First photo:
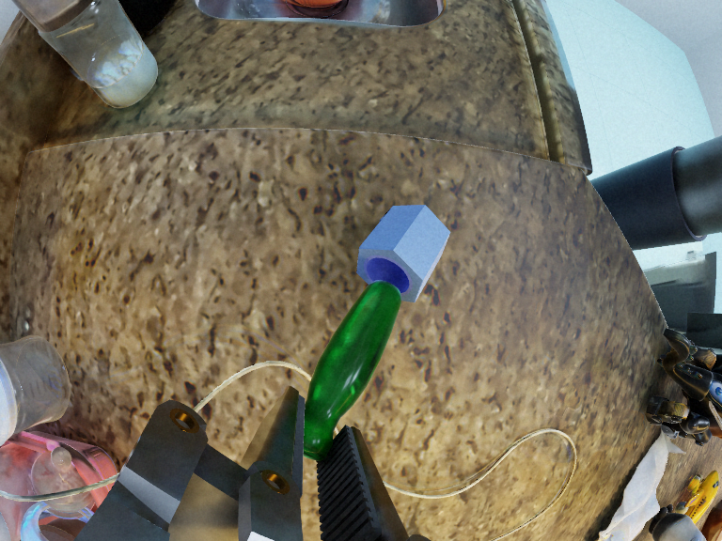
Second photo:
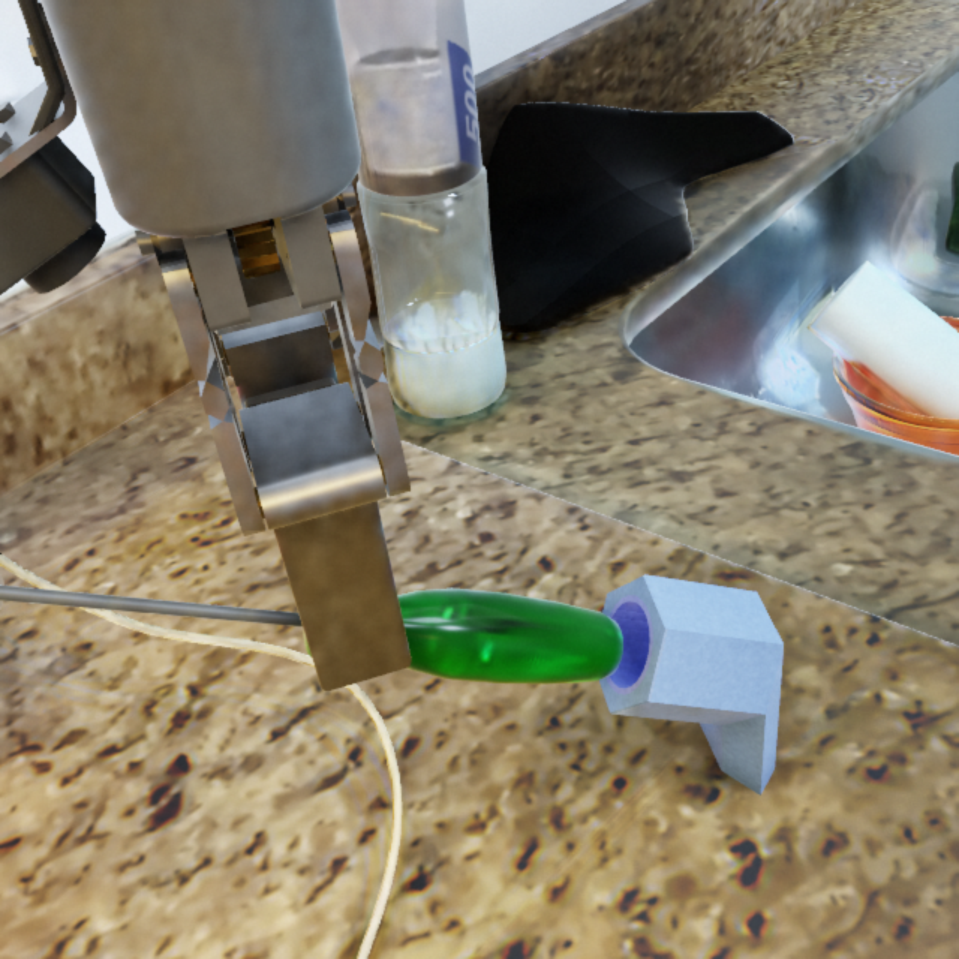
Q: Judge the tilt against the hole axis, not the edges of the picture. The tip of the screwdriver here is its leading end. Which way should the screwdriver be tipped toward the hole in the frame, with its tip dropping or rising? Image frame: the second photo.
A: dropping

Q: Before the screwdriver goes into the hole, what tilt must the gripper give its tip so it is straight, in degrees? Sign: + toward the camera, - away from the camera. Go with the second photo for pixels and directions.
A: +5°

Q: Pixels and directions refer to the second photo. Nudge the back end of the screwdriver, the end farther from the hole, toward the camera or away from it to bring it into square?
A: Away from it

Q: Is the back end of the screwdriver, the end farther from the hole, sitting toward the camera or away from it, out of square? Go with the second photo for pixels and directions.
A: Toward the camera

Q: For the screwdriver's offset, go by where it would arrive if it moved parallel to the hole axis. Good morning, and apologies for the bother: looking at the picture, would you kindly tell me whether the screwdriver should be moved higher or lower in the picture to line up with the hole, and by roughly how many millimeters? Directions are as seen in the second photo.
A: Higher, by 1 mm

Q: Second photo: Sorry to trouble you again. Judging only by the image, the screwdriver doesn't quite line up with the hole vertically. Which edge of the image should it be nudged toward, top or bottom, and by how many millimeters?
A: Top, 1 mm

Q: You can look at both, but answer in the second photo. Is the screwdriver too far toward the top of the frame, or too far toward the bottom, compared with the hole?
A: Too far toward the bottom

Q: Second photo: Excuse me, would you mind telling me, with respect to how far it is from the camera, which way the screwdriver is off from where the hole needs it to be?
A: Too near the camera

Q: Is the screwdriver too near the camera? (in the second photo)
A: Yes

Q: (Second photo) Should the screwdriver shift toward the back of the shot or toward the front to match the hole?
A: Toward the back
